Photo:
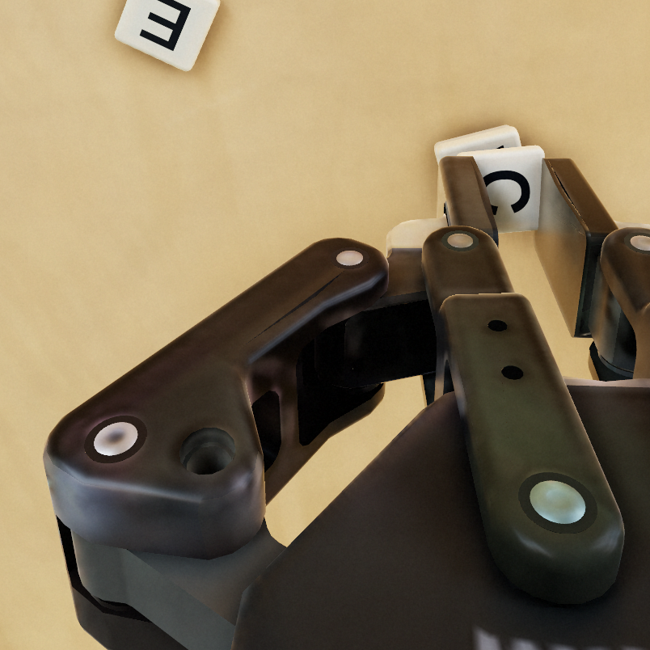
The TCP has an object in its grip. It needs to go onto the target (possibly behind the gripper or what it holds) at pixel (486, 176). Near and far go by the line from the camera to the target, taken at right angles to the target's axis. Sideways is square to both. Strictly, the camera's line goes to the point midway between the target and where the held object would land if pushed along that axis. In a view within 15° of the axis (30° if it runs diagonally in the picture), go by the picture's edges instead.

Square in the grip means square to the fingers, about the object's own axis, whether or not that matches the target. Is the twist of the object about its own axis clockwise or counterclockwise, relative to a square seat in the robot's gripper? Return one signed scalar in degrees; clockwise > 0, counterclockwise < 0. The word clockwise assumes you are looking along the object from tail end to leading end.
-6.2
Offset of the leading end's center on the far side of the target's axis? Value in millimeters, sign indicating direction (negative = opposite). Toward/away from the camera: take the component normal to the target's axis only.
-0.3
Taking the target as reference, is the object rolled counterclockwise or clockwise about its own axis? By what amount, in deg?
10.1° clockwise
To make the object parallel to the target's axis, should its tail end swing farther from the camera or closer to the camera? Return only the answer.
Farther
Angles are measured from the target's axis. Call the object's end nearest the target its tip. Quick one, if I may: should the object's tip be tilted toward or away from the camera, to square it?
Toward
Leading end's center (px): (500,188)
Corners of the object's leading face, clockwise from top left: (454,151), (541,143), (544,223), (460,231)
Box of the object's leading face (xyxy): [454, 143, 544, 231]
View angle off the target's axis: 28.6°
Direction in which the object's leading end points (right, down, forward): [0.05, -0.26, 0.96]
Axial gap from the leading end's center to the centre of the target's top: 7.6 mm
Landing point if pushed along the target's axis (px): (494,172)
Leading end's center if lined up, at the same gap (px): (490,192)
